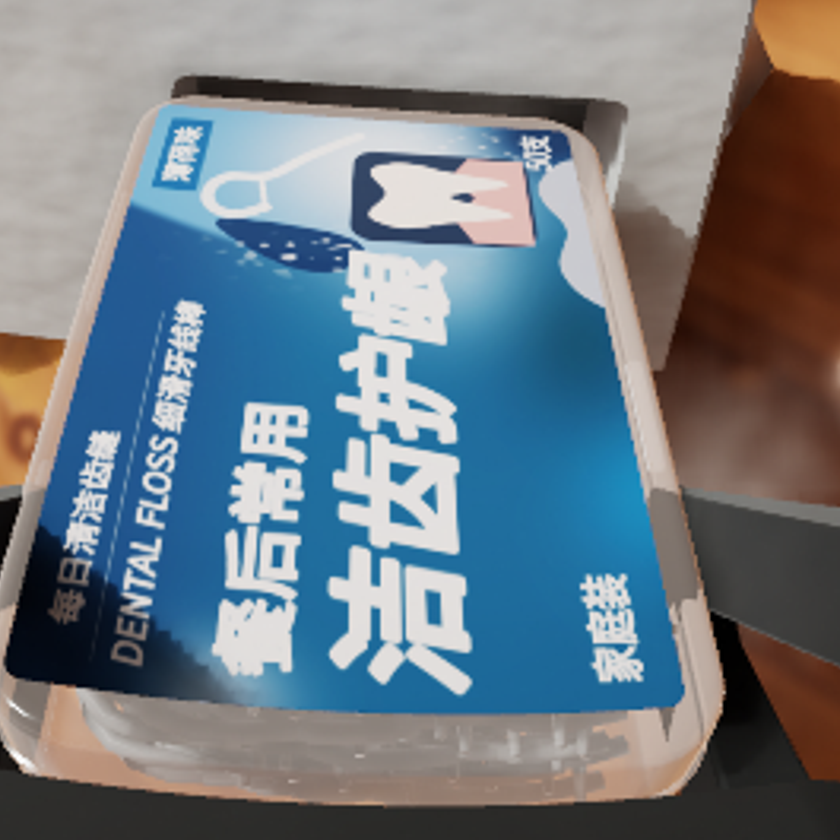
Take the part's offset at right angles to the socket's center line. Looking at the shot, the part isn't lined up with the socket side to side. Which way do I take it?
Right
